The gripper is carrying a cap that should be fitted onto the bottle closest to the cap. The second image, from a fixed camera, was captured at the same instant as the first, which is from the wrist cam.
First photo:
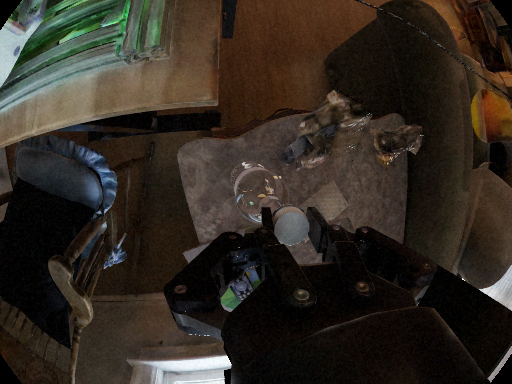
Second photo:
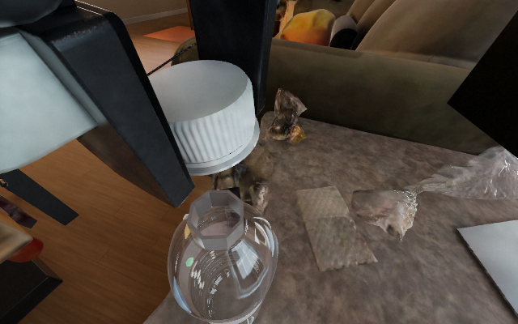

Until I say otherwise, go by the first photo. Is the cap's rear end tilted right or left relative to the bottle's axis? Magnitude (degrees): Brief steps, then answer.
Leading end at (288, 222)
10 mm back along its center line: (290, 226)
If it were straight, that would be at (292, 226)
The difference has a component of 1.8 px left
At about 1.22 px/mm, that's 1.8 / 1.22 = 1.5 mm
Its rear end leans asin(1.5 / 10) = 9° that way, so its leading end points right
Final answer: 9° left
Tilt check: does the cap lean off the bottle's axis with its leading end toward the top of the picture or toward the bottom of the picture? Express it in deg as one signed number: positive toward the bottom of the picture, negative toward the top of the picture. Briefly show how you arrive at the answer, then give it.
Leading end at (288, 222)
10 mm back along its center line: (290, 226)
If it were straight, that would be at (292, 226)
The difference has a component of 0.6 px toward the top of the picture
At about 1.19 px/mm, that's 0.6 / 1.19 = 0.5 mm
Its rear end leans asin(0.5 / 10) = 3° that way, so its leading end points toward the bottom of the picture
Final answer: 3
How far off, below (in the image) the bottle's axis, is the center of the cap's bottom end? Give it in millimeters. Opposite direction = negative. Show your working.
Leading end at (288, 222), bottle at (272, 210)
Gap along the axis ≈ 37.4 mm
Pushed straight on, it lands at (276, 208)
Its miss has a component of 1.6 px toward the top of the picture
Scale that way ≈ 0.97 px/mm
Offset = 1.6 / 0.97 = 1.6 mm
Final answer: -1.6
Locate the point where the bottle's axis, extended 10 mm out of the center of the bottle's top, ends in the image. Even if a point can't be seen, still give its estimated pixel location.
(274, 213)
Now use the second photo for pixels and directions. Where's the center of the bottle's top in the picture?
(216, 212)
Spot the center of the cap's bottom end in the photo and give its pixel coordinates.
(208, 134)
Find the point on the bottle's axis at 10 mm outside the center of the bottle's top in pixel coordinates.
(213, 198)
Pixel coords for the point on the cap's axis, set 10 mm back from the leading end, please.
(198, 105)
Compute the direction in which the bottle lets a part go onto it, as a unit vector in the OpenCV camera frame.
[-0.06, 0.70, 0.71]
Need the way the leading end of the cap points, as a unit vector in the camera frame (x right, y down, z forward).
[0.05, 0.62, 0.78]
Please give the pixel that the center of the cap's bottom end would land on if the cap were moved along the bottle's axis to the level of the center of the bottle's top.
(219, 202)
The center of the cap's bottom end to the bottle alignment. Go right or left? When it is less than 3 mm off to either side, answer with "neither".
neither
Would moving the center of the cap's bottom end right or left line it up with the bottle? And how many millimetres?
2.2 mm left
